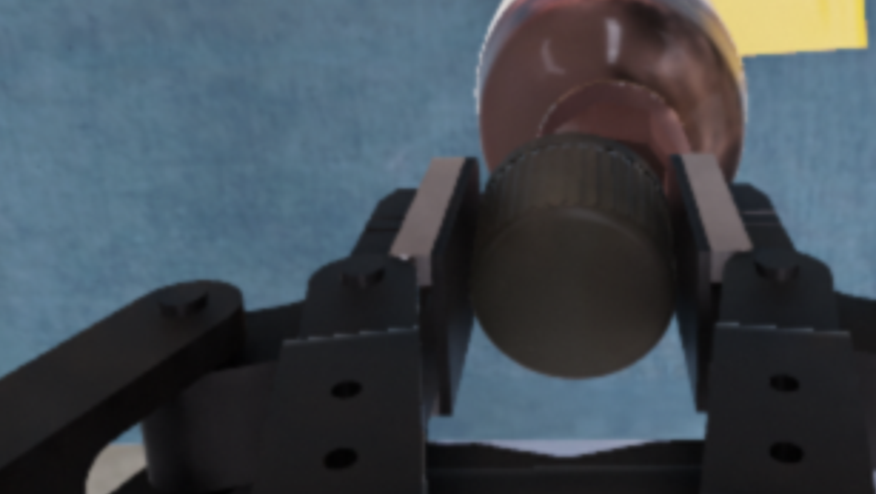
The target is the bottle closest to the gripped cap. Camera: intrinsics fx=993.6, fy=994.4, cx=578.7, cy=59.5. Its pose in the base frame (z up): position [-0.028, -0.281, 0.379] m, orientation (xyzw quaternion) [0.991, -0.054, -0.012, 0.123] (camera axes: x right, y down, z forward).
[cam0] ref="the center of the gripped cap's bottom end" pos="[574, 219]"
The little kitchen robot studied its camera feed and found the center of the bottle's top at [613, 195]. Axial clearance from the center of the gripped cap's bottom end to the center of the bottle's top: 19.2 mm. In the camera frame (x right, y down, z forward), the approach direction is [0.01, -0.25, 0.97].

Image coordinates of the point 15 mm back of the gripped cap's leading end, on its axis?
[573, 279]
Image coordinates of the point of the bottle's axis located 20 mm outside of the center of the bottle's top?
[616, 244]
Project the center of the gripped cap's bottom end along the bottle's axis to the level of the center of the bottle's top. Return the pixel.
[576, 174]
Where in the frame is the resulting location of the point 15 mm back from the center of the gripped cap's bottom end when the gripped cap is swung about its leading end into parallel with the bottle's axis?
[573, 261]
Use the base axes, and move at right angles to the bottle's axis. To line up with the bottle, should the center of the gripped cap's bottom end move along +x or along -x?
+x
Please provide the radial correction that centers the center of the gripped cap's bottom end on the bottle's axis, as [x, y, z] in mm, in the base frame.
[6.0, -4.5, 0.0]
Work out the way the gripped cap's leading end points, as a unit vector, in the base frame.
[0.01, 0.18, -0.98]
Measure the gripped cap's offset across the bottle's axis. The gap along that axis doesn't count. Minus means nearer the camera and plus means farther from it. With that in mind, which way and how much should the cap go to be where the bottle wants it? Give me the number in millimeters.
+3.9 mm
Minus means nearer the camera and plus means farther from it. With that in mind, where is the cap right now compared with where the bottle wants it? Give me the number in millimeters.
-3.9 mm
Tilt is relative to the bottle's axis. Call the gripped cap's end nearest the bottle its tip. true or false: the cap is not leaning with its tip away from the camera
true
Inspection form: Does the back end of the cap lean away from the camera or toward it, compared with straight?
The back end leans 11° away from the camera.
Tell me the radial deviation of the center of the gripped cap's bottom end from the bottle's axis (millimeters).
7.5 mm
